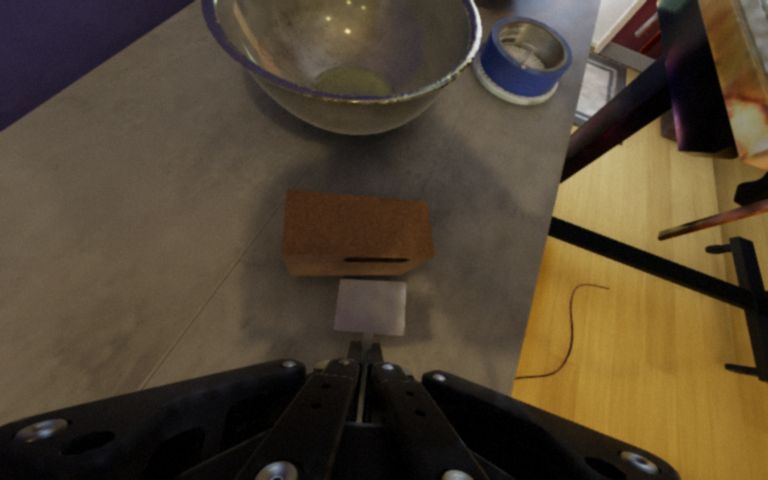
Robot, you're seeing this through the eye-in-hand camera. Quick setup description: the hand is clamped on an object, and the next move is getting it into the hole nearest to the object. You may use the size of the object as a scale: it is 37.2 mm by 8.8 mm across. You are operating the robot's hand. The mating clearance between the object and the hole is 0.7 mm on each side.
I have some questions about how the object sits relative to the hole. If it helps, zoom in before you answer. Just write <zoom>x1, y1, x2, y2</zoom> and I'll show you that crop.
<zoom>240, 180, 470, 410</zoom>
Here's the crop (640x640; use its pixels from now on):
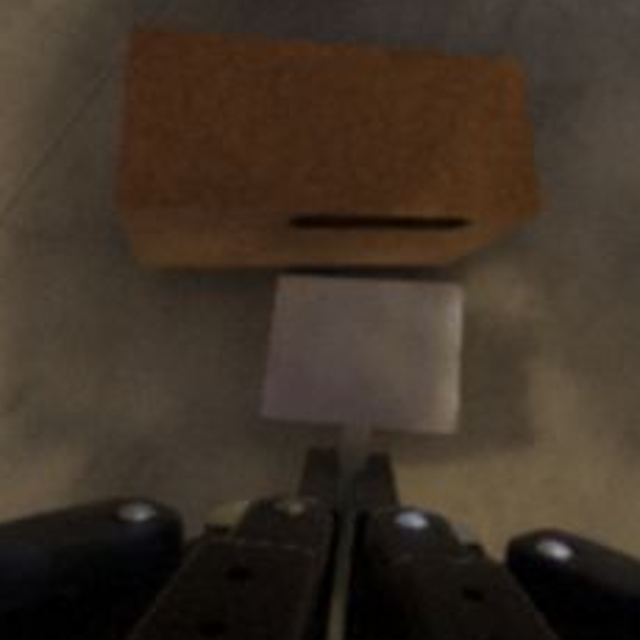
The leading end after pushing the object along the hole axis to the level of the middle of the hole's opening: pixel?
(366, 223)
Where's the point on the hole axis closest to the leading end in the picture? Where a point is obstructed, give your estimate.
(385, 281)
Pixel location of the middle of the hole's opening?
(382, 223)
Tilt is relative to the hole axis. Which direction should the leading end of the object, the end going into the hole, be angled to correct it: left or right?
left
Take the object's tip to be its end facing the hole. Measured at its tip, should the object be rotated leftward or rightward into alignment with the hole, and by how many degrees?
Leftward, 8°
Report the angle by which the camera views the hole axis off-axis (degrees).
76
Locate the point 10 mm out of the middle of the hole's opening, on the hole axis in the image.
(384, 271)
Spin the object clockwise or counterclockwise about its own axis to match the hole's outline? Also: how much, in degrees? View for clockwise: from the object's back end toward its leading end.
25 degrees clockwise
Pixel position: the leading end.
(369, 281)
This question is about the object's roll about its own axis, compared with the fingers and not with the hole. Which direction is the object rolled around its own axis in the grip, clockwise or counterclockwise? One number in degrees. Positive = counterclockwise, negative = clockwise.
14
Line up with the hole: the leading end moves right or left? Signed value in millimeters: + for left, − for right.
-3.2
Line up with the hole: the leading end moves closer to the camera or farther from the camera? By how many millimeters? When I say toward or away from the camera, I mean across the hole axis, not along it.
Unclear from this view: probably between 4.0 mm closer and 7.0 mm farther. I'd look again from closer, or from another side.
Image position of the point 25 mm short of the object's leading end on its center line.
(357, 416)
